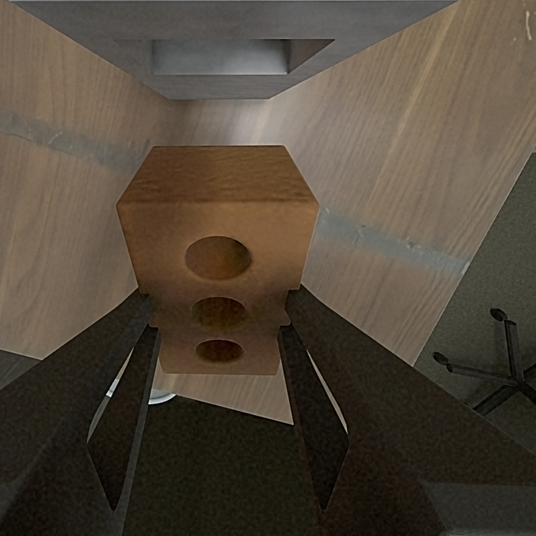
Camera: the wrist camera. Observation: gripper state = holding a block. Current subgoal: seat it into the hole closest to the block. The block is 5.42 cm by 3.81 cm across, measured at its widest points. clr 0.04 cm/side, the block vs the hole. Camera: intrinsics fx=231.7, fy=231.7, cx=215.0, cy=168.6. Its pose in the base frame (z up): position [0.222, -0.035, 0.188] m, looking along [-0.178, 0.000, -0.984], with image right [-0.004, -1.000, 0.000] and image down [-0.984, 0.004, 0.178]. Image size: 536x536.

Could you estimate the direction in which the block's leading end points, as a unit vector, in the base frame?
[0.95, 0.01, 0.32]
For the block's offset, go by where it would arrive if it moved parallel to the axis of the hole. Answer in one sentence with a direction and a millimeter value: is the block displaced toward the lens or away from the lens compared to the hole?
It is displaced 5.6 mm toward the lens.
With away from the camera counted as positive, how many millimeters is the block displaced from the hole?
-5.6 mm
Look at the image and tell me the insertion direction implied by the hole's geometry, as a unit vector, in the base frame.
[1.00, 0.00, 0.00]
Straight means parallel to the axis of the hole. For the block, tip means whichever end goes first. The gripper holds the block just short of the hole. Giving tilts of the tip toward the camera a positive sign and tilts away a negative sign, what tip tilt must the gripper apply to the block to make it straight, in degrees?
-19°
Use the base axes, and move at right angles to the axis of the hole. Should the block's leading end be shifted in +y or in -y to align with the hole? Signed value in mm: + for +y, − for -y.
-1.6
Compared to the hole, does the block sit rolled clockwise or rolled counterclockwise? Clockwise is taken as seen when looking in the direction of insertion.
counterclockwise
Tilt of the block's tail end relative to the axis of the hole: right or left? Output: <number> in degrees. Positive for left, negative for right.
0
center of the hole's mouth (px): (222, 61)
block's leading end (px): (217, 167)
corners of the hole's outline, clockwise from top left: (112, 39), (337, 38), (287, 74), (153, 74)
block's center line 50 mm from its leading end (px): (218, 268)
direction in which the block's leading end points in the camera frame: [-0.02, -0.87, -0.49]
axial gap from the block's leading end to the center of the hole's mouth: 34.3 mm
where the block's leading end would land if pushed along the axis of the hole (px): (217, 56)
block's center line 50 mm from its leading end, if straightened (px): (217, 301)
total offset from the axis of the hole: 5.8 mm
